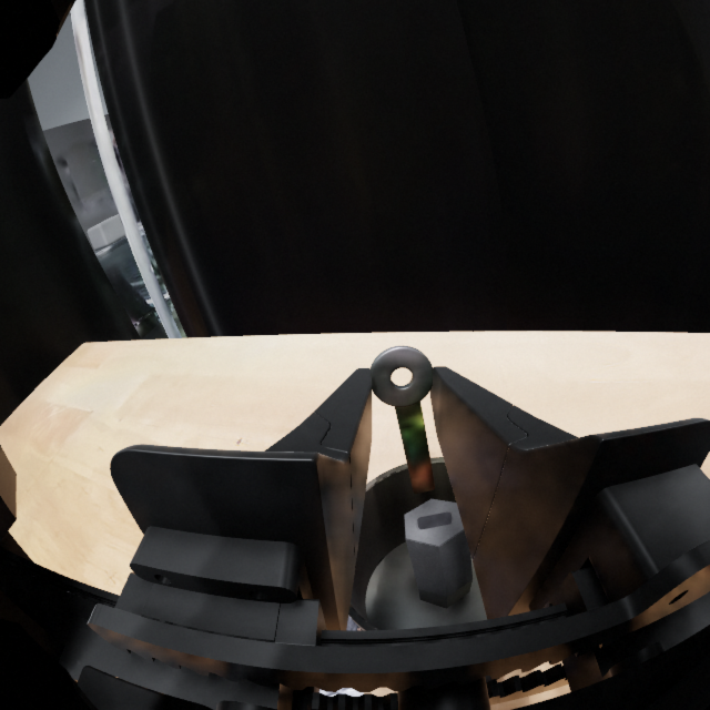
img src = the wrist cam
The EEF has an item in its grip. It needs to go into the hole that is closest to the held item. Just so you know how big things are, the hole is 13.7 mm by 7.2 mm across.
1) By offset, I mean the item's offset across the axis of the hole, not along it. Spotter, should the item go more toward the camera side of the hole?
No
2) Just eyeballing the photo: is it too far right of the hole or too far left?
It's too far left.
